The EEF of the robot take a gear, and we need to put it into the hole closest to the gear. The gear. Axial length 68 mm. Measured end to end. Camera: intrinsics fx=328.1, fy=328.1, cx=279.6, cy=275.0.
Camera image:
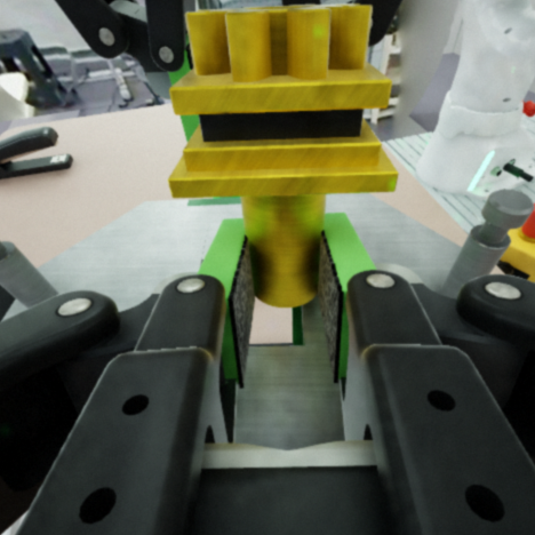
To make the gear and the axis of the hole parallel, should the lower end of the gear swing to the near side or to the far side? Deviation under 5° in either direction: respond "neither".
Far side
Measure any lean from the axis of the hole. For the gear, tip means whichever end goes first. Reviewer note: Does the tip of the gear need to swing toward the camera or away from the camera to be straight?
The tip needs to swing 9° away from the camera.
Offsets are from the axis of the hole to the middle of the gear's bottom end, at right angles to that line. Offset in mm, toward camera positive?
2.0 mm
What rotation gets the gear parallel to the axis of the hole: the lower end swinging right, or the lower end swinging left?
Right
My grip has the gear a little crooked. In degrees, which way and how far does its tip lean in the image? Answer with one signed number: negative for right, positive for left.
2°
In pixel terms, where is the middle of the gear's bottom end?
x=285, y=283
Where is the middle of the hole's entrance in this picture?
x=247, y=297
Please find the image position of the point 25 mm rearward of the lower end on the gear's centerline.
x=283, y=214
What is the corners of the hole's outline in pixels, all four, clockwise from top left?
x=201, y=259, x=299, y=256, x=304, y=345, x=183, y=347
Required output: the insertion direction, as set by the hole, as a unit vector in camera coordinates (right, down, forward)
[0.05, 0.64, 0.76]
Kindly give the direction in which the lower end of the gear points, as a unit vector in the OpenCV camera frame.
[0.03, 0.76, 0.65]
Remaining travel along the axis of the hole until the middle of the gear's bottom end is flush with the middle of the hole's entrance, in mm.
7.3 mm
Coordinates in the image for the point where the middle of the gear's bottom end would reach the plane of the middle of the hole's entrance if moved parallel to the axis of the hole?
x=286, y=297
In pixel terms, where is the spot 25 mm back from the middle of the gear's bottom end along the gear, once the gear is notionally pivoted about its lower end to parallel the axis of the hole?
x=282, y=223
